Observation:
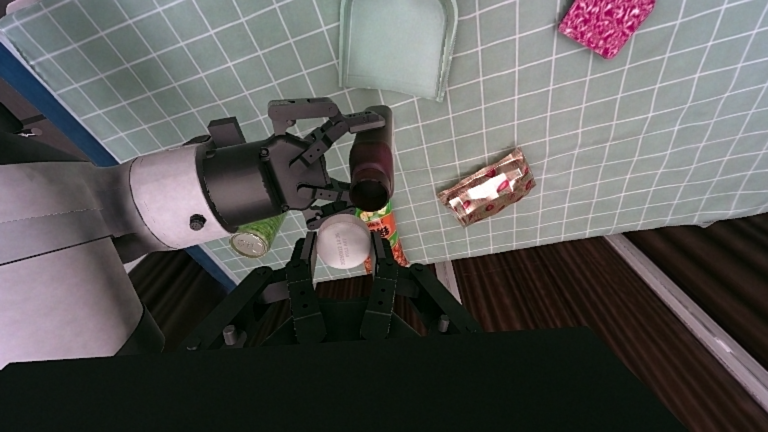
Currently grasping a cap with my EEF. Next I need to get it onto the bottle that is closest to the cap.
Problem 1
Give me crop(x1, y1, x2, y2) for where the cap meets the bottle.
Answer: crop(270, 160, 420, 310)
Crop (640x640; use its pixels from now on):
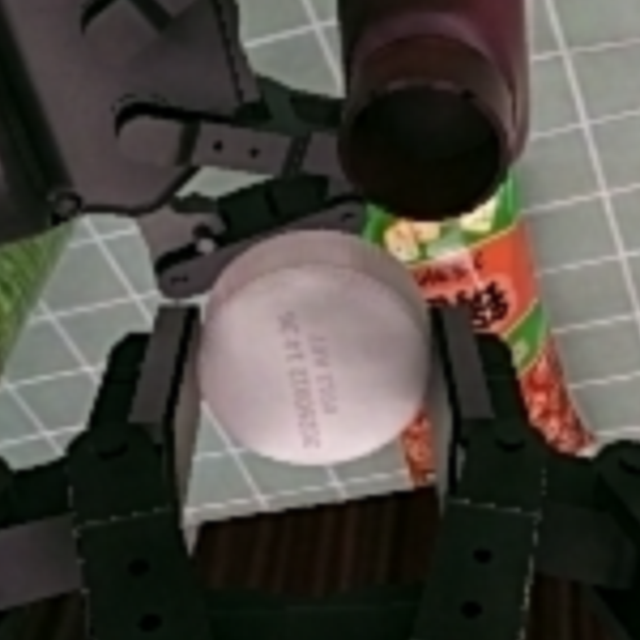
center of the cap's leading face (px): [317, 328]
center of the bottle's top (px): [423, 153]
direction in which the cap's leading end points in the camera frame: [-0.12, -0.46, 0.88]
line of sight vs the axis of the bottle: 34 degrees
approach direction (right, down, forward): [0.03, -0.62, 0.79]
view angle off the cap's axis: 32 degrees
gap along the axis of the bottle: 34 mm
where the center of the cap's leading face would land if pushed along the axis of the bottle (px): [341, 219]
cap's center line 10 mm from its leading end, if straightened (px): [309, 366]

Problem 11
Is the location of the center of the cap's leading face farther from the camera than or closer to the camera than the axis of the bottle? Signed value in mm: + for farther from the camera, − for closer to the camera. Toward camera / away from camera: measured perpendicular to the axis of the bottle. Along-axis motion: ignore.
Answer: 20

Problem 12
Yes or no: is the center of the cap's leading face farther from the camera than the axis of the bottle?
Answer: yes

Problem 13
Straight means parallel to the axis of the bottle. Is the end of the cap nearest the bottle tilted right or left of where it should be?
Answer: left

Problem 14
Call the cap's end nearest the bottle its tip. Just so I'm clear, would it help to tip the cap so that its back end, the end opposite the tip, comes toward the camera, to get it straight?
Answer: No
